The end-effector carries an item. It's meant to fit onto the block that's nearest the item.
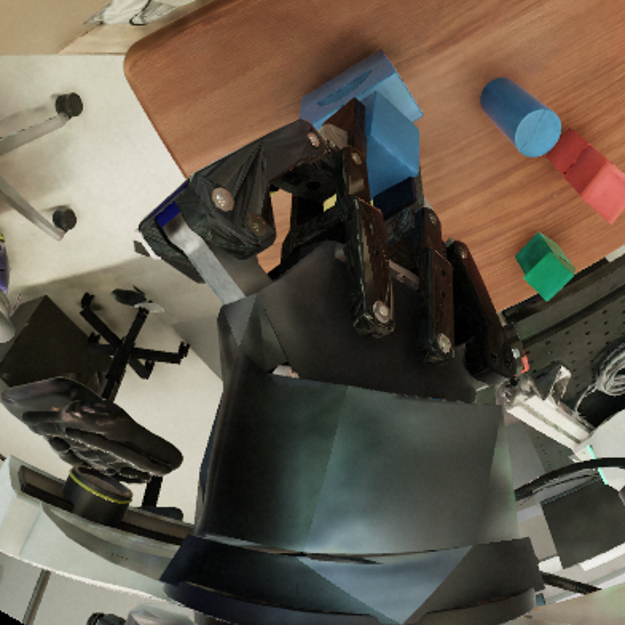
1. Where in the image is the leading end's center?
x=374, y=125
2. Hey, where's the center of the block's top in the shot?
x=360, y=125
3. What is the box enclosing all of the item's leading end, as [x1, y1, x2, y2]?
[329, 88, 420, 158]
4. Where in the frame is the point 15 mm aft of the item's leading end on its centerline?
x=371, y=148
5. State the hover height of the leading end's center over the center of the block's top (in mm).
25.7
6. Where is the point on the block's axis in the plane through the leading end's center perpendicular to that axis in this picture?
x=365, y=146
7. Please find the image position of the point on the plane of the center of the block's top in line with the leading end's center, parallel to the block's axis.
x=369, y=106
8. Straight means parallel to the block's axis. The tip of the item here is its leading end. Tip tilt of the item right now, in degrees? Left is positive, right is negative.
-14.7°
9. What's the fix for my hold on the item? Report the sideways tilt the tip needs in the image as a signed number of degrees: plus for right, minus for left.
-14.7°
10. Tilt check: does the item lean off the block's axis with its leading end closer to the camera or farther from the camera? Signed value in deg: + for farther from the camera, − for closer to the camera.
-14.9
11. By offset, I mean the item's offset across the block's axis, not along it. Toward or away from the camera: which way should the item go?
Away from the camera
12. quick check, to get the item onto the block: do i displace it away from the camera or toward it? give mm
away from the camera, 9.2 mm
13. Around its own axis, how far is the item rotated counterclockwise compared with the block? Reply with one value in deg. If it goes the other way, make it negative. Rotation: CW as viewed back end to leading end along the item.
12.1
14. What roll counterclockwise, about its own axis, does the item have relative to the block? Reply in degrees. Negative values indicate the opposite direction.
12.1
